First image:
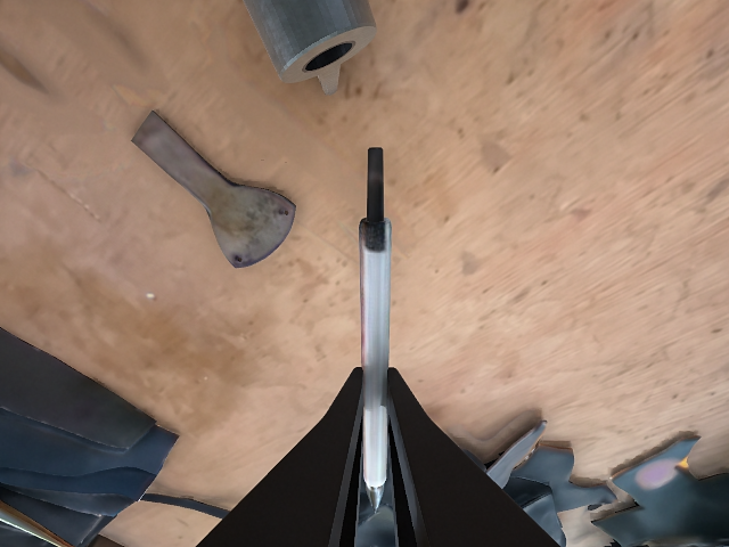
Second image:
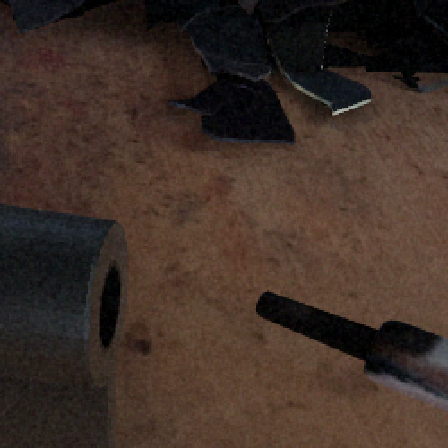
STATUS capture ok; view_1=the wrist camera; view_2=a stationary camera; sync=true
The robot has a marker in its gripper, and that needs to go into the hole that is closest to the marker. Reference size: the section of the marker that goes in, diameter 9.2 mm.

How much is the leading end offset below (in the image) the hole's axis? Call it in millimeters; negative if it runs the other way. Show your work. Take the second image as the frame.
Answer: Leading end at (260, 302), hole at (110, 307)
Gap along the axis ≈ 22.3 mm
Pushed straight in, it lands at (113, 281)
Its miss has a component of 26.0 px up in the image
Scale that way ≈ 6.74 px/mm
Offset = 26.0 / 6.74 = 3.9 mm
So: -3.9

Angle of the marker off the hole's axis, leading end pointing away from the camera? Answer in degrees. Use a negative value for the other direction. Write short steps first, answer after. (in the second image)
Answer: If it were straight, the marker would be seen about 90° from end-on
It's seen about 71° from end-on
Its rear end leans 90 - 71 = 19° toward the camera, so its leading end points away from the camera
So: 19

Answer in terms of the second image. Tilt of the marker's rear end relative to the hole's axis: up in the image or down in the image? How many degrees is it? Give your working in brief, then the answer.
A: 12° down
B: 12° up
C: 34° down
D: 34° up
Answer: Leading end at (260, 302)
20 mm back along its center line: (385, 351)
If it were straight, that would be at (392, 321)
The difference has a component of 30.0 px down in the image
At about 6.99 px/mm, that's 30.0 / 6.99 = 4.3 mm
Its rear end leans asin(4.3 / 20) = 12° that way, so its leading end points up in the image
So: A
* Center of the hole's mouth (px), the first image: (328, 57)
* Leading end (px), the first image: (375, 147)
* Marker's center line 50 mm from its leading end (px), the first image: (375, 318)
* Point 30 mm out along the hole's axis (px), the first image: (377, 178)
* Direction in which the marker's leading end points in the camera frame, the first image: [-0.01, -0.92, -0.39]
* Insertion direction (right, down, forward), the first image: [-0.40, -0.83, -0.38]
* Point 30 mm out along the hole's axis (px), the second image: (307, 335)
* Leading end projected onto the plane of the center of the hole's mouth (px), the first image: (337, 49)

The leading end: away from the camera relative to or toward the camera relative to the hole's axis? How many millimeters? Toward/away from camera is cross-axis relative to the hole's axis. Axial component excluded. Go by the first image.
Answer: Toward, 2.9 mm

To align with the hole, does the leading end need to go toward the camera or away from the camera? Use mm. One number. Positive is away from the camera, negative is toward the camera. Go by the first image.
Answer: 2.9
